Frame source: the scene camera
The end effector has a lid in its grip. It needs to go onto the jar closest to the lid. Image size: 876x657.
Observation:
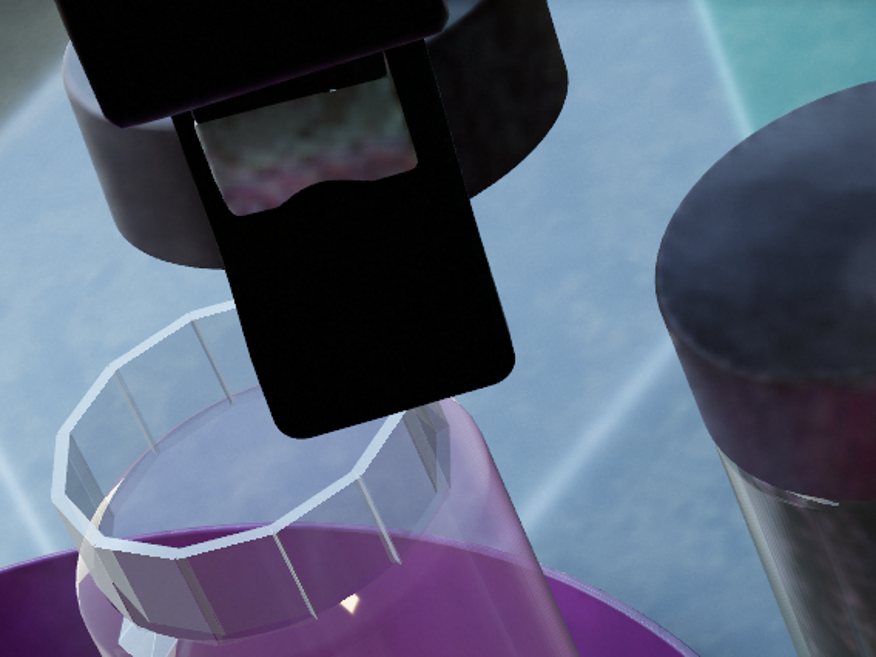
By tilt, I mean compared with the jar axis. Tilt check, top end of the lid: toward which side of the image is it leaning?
Right
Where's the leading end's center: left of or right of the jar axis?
right
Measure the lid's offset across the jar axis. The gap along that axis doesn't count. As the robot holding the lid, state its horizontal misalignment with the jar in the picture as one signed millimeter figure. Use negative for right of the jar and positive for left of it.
-19.7 mm
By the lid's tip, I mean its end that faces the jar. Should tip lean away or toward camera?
away
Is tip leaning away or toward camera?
toward
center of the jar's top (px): (230, 418)
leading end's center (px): (338, 141)
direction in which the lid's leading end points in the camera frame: [0.30, 0.80, 0.52]
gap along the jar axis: 24.9 mm
